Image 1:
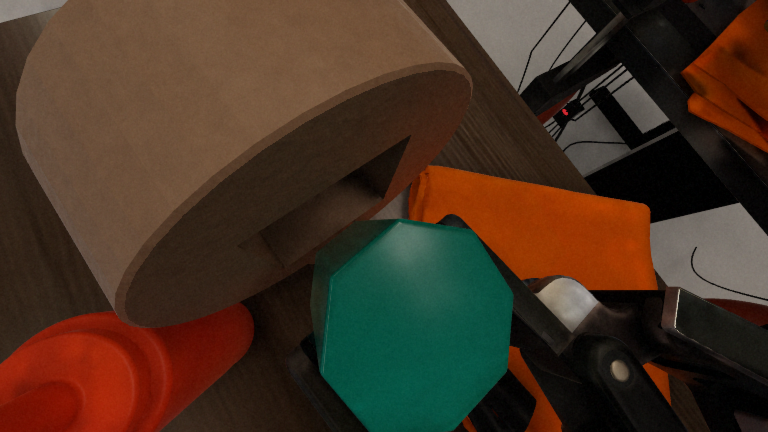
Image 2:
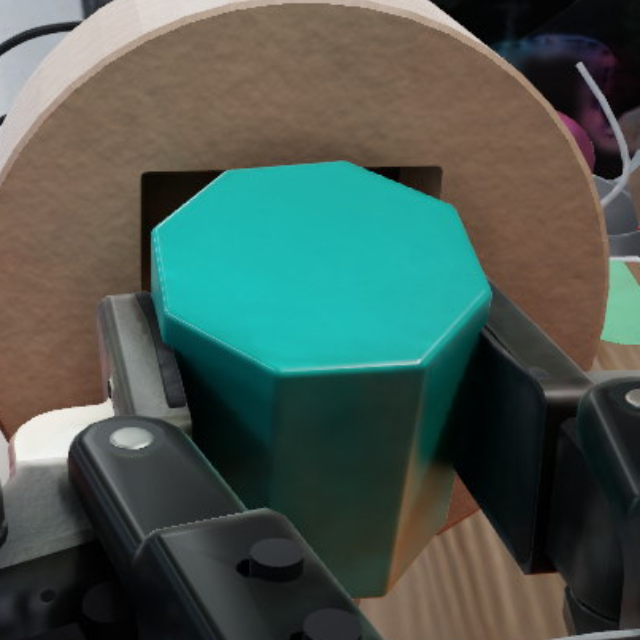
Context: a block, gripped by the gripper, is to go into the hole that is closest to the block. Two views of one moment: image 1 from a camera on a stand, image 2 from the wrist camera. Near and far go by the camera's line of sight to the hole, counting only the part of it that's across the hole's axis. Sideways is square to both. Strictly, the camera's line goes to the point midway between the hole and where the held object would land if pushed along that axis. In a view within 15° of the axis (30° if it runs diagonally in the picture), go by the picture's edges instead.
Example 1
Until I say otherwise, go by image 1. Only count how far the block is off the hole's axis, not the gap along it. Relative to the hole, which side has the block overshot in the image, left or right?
Left

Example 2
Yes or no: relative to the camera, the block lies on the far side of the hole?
No

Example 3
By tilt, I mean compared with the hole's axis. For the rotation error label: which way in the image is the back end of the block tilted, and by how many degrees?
Right, 2°

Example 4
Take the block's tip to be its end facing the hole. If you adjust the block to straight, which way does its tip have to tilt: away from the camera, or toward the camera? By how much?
Away from the camera, 17 degrees

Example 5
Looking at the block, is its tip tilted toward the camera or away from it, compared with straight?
toward

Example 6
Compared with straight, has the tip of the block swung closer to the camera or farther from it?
closer
